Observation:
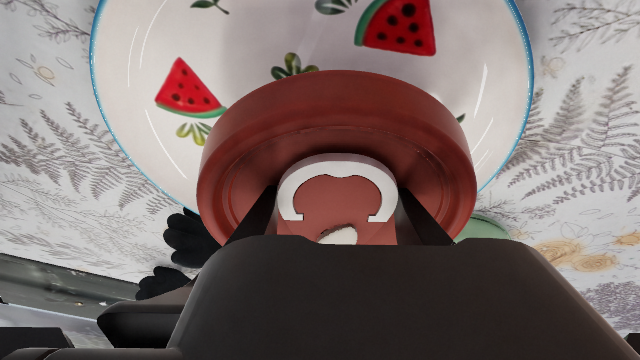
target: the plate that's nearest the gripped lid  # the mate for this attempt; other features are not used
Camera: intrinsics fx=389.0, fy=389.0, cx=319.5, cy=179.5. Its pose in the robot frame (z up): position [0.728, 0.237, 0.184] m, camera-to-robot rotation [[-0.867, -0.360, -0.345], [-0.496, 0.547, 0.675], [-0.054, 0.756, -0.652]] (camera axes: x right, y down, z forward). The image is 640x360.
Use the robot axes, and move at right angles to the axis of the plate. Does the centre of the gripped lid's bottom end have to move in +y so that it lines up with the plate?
Yes
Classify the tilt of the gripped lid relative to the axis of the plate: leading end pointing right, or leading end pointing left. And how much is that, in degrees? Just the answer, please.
Left, 3°
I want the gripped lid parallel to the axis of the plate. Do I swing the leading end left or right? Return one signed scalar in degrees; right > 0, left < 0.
+3
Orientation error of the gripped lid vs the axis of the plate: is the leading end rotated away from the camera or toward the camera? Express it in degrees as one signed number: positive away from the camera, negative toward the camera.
+1
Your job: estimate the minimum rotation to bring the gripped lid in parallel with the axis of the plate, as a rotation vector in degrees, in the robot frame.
[-2, 2, 0]
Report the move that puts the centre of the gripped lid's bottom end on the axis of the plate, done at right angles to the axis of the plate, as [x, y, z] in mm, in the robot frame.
[12.2, 6.1, 0.0]
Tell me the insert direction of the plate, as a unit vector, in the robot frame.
[0.00, 0.00, -1.00]
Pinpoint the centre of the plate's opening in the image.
[308, 138]
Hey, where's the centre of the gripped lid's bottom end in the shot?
[334, 182]
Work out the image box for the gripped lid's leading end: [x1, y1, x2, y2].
[201, 69, 469, 251]
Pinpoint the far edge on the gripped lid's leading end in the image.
[326, 251]
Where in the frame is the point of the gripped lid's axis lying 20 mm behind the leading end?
[335, 218]
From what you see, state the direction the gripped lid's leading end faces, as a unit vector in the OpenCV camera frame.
[0.00, -0.75, 0.67]
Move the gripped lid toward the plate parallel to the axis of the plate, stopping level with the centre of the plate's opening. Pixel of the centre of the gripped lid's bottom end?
[336, 140]
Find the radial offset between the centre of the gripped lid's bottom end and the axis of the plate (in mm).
13.7 mm
